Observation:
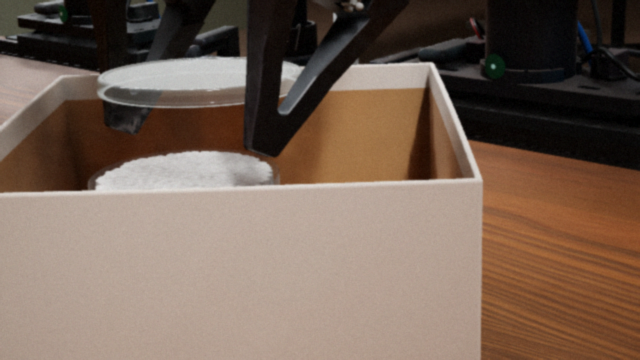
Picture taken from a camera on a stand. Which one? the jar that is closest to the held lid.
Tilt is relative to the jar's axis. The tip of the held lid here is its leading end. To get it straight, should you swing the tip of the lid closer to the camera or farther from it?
farther
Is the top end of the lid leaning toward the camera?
No
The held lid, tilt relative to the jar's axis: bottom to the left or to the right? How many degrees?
left, 1.3°
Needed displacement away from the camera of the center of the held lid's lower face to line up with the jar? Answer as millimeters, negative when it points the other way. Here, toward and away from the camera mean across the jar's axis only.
-5
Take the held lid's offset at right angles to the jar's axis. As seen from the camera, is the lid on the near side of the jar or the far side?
far
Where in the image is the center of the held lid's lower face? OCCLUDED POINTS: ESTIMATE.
[201, 88]
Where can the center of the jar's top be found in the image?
[184, 175]
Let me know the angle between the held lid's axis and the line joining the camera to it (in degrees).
80.2°
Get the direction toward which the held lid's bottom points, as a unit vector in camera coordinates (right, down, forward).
[0.02, 0.97, 0.26]
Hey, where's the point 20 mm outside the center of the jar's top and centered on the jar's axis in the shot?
[180, 126]
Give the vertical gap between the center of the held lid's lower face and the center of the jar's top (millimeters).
34 mm
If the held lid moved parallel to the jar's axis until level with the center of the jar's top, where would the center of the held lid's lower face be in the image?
[208, 169]
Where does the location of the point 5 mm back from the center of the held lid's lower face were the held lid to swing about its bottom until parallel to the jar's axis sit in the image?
[200, 75]
